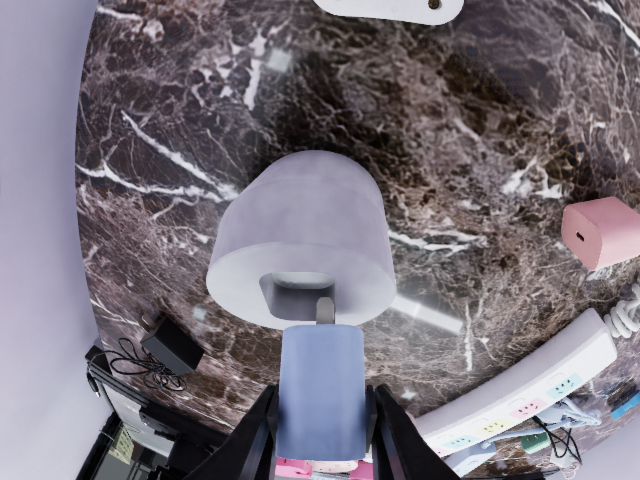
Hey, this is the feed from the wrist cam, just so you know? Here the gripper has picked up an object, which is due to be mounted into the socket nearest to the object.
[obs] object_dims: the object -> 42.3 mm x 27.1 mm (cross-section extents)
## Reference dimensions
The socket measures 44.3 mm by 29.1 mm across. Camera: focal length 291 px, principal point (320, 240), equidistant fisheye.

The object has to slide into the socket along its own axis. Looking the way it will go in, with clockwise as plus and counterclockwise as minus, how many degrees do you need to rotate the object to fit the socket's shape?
+5°

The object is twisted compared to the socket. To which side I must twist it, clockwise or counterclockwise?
Clockwise

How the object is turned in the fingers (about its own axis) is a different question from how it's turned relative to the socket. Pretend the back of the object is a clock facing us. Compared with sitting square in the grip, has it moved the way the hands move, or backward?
It has moved backward, 5°.

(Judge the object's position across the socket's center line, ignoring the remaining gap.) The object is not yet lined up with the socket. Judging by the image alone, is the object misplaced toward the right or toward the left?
Toward the right
